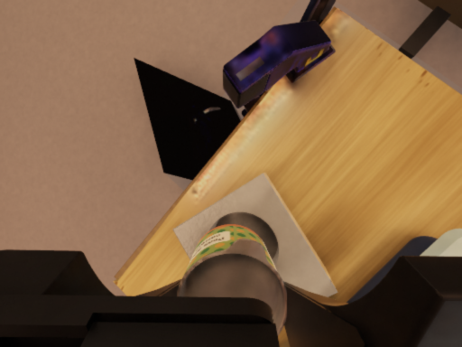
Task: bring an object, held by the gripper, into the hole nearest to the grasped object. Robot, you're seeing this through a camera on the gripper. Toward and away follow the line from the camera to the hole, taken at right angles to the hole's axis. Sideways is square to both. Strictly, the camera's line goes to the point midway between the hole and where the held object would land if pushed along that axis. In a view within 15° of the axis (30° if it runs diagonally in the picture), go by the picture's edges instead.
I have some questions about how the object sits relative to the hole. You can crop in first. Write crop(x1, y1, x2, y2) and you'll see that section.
crop(160, 180, 310, 330)
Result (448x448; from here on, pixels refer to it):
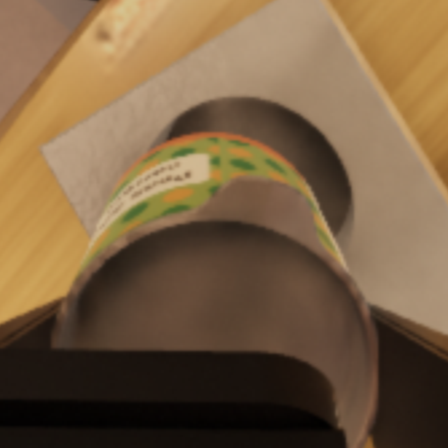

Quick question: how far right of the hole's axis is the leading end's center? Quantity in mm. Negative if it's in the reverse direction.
-4

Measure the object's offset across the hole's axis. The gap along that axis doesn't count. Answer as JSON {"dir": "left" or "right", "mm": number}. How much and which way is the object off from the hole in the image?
{"dir": "left", "mm": 4}

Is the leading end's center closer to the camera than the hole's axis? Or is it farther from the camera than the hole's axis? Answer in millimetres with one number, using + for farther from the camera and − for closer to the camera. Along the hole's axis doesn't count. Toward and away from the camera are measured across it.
7

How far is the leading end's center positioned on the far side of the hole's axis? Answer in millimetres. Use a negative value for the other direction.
7

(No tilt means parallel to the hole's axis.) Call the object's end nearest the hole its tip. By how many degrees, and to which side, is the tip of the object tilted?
11.5° to the left

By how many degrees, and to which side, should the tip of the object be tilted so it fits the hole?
11.5° to the right
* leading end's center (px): (211, 242)
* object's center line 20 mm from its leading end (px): (212, 280)
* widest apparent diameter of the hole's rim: 225 px
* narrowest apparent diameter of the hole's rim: 210 px
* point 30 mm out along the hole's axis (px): (224, 247)
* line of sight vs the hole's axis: 20.5°
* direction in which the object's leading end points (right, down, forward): [-0.01, -0.07, 1.00]
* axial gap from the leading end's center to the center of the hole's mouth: 16 mm
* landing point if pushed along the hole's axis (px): (221, 221)
